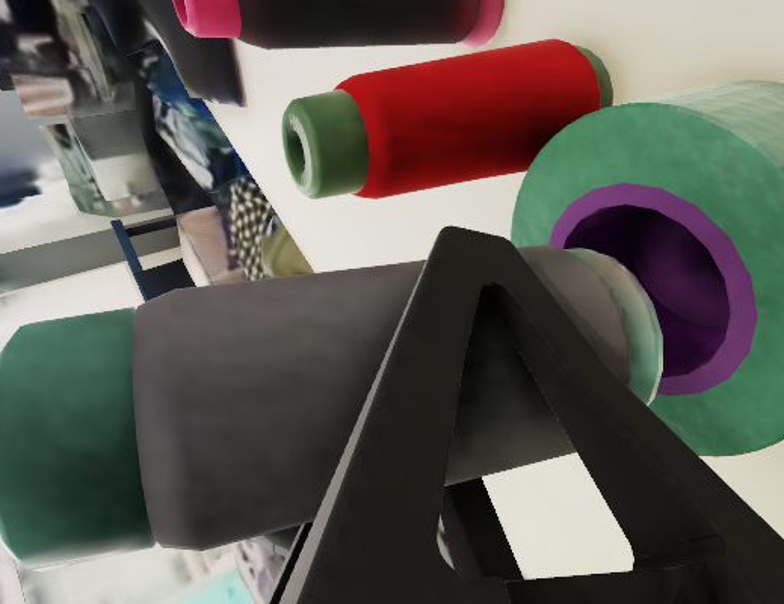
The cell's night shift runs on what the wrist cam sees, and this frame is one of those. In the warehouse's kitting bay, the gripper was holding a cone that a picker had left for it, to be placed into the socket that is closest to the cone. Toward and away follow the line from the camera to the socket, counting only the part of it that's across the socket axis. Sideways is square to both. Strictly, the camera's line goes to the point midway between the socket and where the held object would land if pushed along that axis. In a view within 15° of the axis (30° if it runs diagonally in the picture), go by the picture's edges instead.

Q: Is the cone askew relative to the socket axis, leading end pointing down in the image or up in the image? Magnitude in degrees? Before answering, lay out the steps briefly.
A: Leading end at (583, 339)
50 mm back along its center line: (408, 365)
If it were straight, that would be at (428, 430)
The difference has a component of 66.1 px up in the image
At about 4.75 px/mm, that's 66.1 / 4.75 = 13.9 mm
Its tail end leans asin(13.9 / 50) = 16° that way, so its leading end points down in the image
Answer: down, 16°
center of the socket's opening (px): (631, 294)
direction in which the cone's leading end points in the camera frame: [0.87, -0.07, 0.49]
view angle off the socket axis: 41°
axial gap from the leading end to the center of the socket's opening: 23.2 mm
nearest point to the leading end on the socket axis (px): (578, 324)
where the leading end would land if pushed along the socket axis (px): (636, 308)
